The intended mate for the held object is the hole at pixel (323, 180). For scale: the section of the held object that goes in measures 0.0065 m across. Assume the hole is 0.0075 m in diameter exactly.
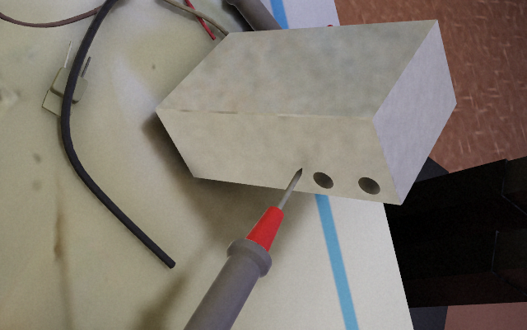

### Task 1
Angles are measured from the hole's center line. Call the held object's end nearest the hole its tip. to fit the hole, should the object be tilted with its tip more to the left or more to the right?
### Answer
right
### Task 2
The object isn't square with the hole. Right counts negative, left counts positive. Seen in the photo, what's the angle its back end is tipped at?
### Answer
-3°
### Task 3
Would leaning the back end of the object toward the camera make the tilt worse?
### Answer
Yes
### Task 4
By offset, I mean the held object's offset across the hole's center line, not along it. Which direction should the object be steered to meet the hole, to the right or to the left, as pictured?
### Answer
It should be steered to the right.
